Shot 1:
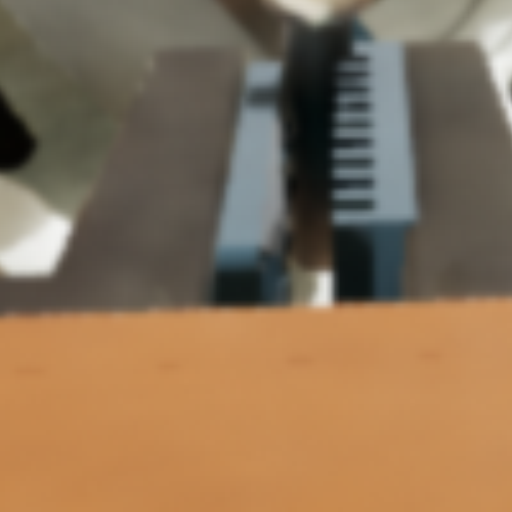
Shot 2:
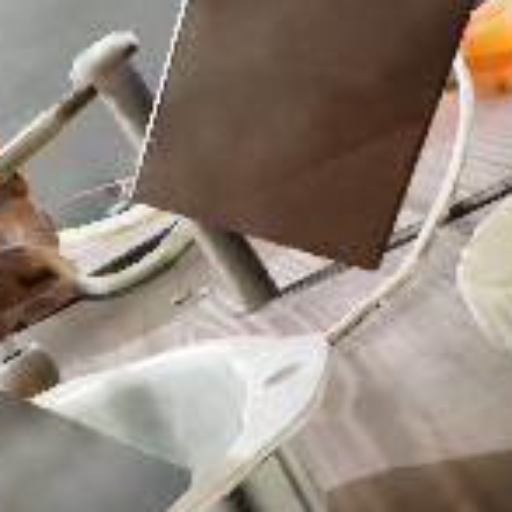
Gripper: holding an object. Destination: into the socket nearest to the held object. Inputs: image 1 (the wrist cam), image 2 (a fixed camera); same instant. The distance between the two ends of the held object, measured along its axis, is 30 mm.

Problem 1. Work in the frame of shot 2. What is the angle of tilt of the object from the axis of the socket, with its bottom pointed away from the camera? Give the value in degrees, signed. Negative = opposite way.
-0.8
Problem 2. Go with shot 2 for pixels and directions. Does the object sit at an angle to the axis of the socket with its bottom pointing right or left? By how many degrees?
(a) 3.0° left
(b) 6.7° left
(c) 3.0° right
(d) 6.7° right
c
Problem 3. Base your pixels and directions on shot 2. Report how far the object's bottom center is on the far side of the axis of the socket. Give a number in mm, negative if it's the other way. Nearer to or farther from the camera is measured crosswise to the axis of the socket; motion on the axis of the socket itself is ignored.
+2.4
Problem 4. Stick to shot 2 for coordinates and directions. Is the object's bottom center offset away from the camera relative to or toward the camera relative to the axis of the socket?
away
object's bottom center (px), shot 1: (320, 250)
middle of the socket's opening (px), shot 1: (282, 287)
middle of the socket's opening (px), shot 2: (284, 374)
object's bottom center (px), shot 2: (264, 303)
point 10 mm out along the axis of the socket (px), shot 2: (234, 290)
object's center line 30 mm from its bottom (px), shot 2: (95, 47)
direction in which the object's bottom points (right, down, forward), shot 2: [0.56, 0.80, 0.19]
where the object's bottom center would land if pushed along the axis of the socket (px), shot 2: (297, 360)
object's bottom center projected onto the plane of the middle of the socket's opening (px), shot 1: (322, 305)
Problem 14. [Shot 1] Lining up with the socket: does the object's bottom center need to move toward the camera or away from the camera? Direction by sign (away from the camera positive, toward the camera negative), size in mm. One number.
+1.6
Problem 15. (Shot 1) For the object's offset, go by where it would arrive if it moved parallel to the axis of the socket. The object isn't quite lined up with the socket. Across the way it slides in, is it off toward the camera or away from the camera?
toward
